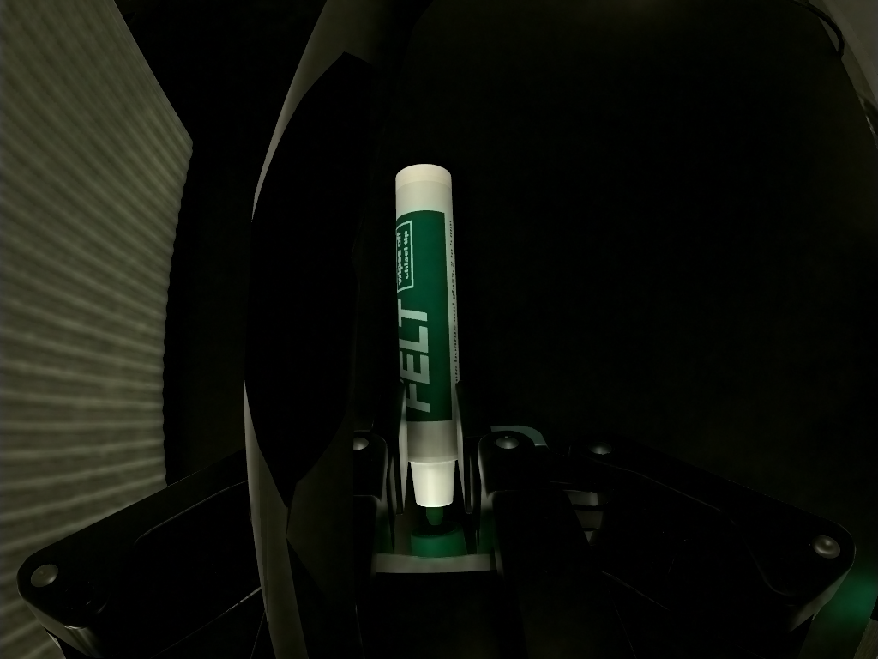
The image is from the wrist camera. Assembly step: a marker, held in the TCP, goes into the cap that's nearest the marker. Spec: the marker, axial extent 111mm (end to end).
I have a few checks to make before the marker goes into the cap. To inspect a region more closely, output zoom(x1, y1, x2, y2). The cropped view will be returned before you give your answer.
zoom(350, 370, 550, 570)
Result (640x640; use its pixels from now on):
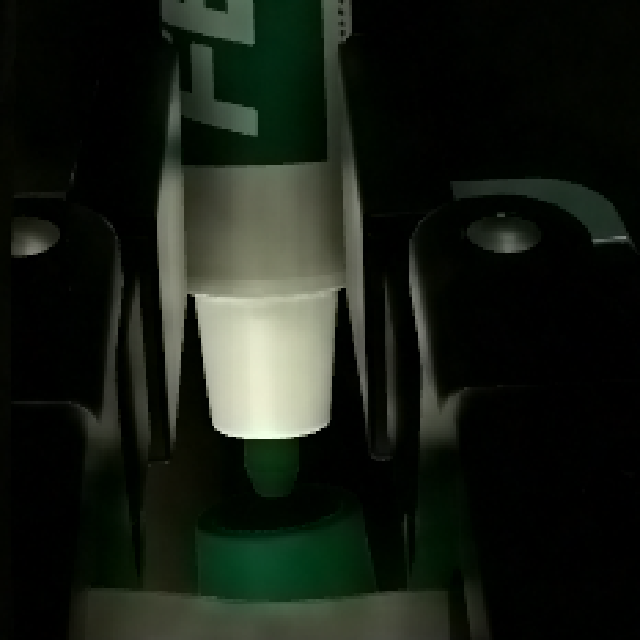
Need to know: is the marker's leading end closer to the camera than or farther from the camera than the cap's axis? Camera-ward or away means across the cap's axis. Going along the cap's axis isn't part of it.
closer
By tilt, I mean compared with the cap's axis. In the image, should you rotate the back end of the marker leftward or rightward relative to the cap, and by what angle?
Leftward, 5°
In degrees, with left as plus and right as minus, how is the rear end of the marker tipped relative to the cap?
-5°
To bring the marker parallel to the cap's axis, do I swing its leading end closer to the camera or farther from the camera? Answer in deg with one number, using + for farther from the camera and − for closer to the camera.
-1
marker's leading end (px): [274, 494]
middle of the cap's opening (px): [278, 508]
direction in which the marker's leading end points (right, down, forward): [0.04, 0.99, -0.15]
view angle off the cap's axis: 72°
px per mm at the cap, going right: 10.4
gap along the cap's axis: 2.1 mm
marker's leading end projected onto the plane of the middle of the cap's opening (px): [276, 514]
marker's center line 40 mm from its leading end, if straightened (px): [223, 82]
